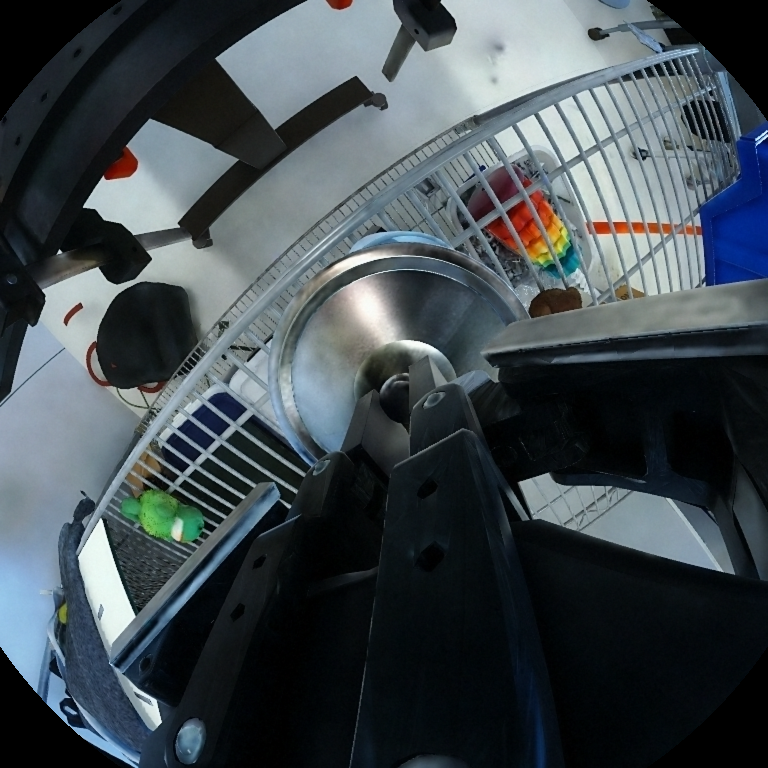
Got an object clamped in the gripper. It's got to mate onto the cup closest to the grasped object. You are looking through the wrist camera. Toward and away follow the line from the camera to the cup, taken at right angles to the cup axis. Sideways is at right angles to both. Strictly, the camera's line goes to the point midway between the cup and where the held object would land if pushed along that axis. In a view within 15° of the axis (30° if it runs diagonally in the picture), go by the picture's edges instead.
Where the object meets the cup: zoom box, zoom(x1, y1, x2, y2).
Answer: zoom(270, 160, 650, 540)
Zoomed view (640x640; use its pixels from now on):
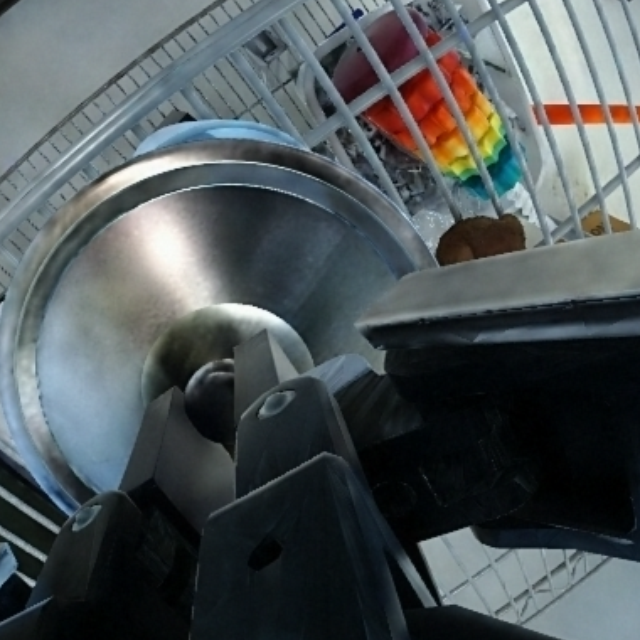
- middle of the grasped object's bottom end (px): [228, 382]
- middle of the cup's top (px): [231, 238]
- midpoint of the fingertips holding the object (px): [233, 406]
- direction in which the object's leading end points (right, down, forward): [0.04, -0.35, 0.93]
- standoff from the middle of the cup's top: 13.3 mm
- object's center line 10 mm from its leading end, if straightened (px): [240, 409]
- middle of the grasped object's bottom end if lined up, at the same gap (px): [247, 258]

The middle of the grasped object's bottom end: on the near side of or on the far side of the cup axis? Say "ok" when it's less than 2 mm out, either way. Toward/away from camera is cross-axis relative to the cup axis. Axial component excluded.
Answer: far side

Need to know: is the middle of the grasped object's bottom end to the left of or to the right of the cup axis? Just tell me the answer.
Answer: left

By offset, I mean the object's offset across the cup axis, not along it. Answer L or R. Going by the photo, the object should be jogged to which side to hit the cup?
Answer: R

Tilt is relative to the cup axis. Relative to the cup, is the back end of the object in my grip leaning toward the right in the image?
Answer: No

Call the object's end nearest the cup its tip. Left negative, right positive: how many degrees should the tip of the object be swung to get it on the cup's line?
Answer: -5.4°

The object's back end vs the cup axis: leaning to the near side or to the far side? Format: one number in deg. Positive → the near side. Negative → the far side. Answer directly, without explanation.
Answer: 15.0

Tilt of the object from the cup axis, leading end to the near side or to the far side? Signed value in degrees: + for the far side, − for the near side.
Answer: 15.0
